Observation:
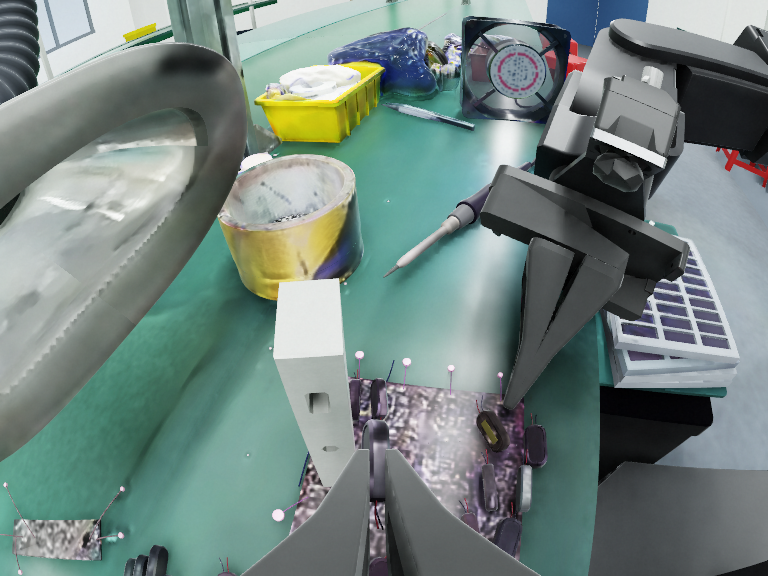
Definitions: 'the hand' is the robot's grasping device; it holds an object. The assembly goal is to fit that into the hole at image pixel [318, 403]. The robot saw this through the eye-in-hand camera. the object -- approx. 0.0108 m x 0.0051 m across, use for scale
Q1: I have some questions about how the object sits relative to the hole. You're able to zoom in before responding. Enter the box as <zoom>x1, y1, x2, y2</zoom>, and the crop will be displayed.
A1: <zoom>240, 320, 470, 550</zoom>
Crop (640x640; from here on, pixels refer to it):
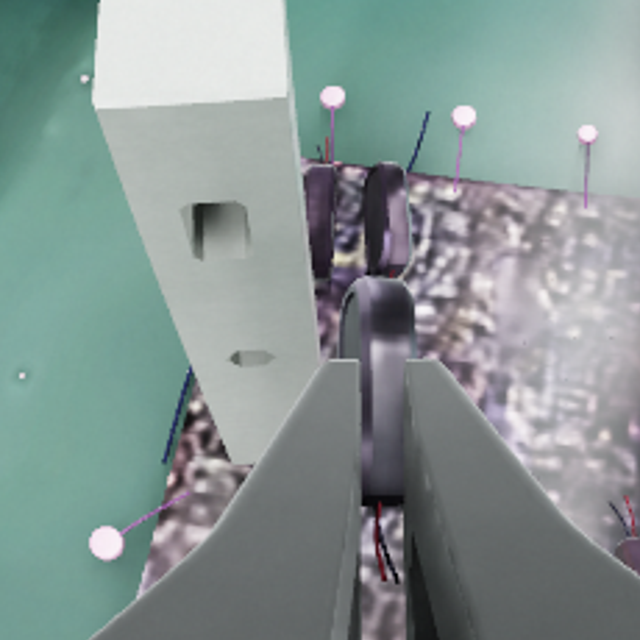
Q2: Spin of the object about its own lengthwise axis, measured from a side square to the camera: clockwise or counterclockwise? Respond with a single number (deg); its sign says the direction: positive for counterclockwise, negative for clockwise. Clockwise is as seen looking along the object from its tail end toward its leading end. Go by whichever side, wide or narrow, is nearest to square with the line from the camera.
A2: -14
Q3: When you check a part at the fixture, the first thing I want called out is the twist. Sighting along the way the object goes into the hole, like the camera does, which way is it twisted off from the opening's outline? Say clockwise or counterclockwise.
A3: clockwise
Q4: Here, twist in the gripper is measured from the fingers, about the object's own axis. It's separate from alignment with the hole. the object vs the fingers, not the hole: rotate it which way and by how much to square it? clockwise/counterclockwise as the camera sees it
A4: counterclockwise, 14°
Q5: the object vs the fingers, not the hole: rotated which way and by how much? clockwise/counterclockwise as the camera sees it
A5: clockwise, 14°
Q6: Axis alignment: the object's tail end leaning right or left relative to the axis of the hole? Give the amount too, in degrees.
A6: Left, 5°
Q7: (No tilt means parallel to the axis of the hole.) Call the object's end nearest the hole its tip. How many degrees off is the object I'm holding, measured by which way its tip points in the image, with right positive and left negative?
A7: 5°
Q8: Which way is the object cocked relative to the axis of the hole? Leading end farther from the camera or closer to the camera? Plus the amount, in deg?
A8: Closer, 5°
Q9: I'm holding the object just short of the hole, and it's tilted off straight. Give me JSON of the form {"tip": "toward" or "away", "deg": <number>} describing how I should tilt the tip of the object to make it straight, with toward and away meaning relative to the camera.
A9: {"tip": "away", "deg": 5}
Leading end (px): (374, 282)
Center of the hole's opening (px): (218, 232)
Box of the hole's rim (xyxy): [177, 200, 255, 261]
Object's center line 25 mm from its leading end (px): (378, 544)
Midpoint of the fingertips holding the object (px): (380, 413)
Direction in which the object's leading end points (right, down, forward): [-0.02, -0.77, 0.63]
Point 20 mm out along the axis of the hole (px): (226, 426)
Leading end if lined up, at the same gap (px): (220, 295)
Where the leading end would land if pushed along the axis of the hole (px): (367, 220)
